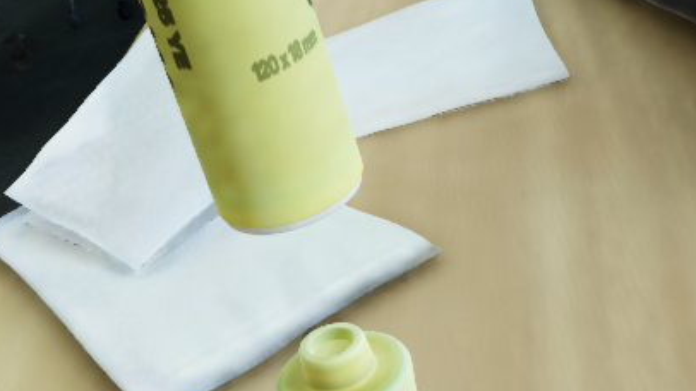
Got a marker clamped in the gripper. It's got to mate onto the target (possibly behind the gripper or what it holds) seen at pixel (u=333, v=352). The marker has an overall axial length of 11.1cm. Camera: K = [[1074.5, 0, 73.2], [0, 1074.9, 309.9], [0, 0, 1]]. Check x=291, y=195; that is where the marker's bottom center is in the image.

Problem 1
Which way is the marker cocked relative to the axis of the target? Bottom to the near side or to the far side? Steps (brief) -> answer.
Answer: Bottom at x=291, y=195
20 mm back along its center line: x=241, y=50
If it were straight, that would be at x=241, y=48
The difference has a component of 1.8 px to the near side
At about 2.84 px/mm, that's 1.8 / 2.84 = 0.6 mm
Its upper end leans asin(0.6 / 20) = 2° that way, so its bottom points to the far side
So: far side

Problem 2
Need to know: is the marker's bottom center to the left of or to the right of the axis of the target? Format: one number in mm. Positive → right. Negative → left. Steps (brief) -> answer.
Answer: Bottom at x=291, y=195, target at x=333, y=352
Gap along the axis ≈ 24.8 mm
Pushed straight on, it lands at x=345, y=352
Its miss has a component of 11.3 px right
Scale that way ≈ 7.6 px/mm
Offset = 11.3 / 7.6 = 1.5 mm
So: 1.5

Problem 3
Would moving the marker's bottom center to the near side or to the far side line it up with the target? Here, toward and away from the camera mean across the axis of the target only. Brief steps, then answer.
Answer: Bottom at x=291, y=195, target at x=333, y=352
Gap along the axis ≈ 24.8 mm
Pushed straight on, it lands at x=345, y=352
Its miss has a component of 3.8 px to the near side
Scale that way ≈ 4.29 px/mm
Offset = 3.8 / 4.29 = 0.9 mm
So: far side
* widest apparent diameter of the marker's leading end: 151 px
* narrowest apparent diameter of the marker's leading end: 70 px
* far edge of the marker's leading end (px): x=280, y=164
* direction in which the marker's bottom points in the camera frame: [0.39, 0.78, 0.49]
